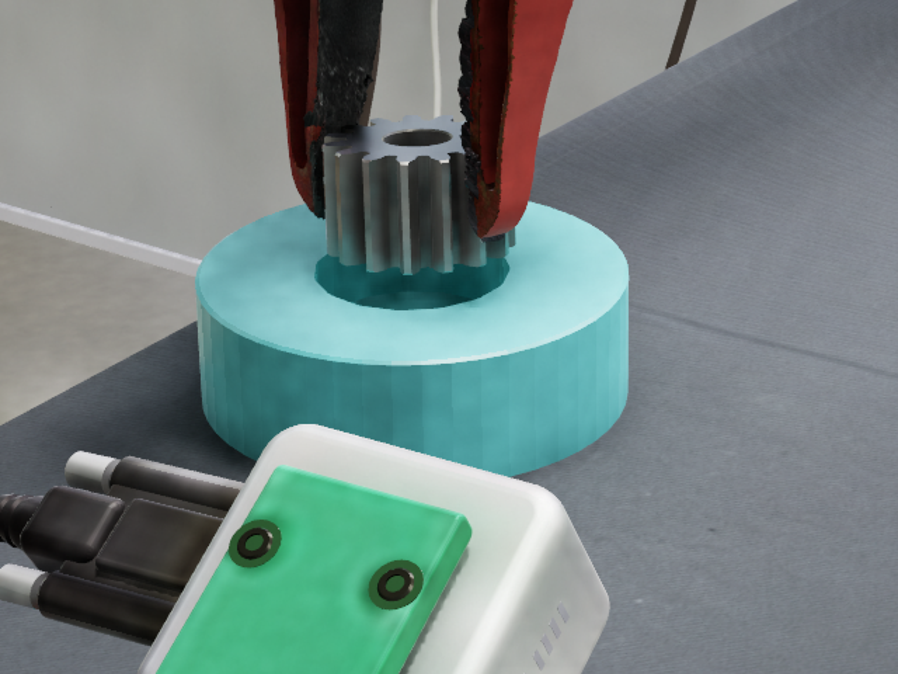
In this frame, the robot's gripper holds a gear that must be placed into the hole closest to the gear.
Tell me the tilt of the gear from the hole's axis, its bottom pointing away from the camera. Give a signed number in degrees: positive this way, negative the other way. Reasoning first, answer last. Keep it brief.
Bottom at [421, 247]
20 mm back along its center line: [418, 160]
If it were straight, that would be at [419, 164]
The difference has a component of 3.8 px away from the camera
At about 1.66 px/mm, that's 3.8 / 1.66 = 2.3 mm
Its back end leans asin(2.3 / 20) = 7° that way, so its bottom points toward the camera
So: -7
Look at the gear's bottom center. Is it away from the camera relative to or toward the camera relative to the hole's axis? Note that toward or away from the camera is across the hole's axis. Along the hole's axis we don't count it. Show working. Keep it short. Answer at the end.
Bottom at [421, 247], hole at [411, 269]
Gap along the axis ≈ 6.4 mm
Pushed straight in, it lands at [421, 273]
Its miss has a component of 3.9 px toward the camera
Scale that way ≈ 1.78 px/mm
Offset = 3.9 / 1.78 = 2.2 mm
So: toward
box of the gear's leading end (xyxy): [327, 221, 515, 275]
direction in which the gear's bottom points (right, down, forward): [0.03, 0.95, 0.31]
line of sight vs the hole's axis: 66°
